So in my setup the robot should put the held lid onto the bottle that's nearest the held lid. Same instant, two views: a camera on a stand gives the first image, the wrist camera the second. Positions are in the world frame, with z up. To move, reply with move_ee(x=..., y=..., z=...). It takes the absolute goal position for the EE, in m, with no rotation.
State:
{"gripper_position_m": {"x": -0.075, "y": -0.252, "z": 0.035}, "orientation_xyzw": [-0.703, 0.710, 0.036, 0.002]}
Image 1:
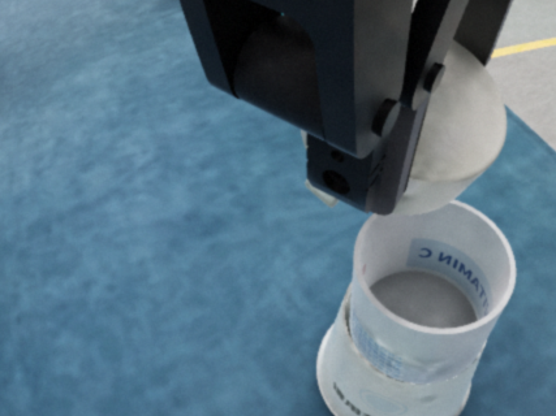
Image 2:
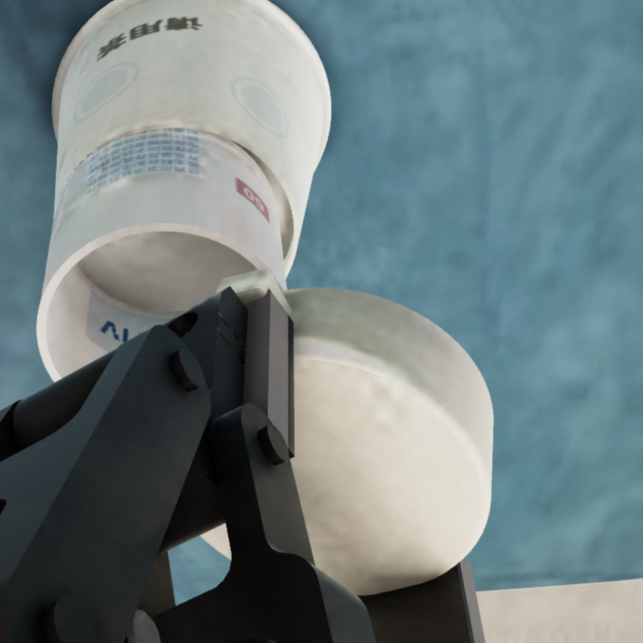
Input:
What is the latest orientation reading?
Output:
[-0.703, 0.710, 0.036, 0.002]

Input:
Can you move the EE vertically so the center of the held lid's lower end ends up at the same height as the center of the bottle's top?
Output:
move_ee(x=-0.075, y=-0.252, z=0.010)

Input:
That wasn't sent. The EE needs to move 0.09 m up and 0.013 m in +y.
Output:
move_ee(x=-0.075, y=-0.239, z=0.125)
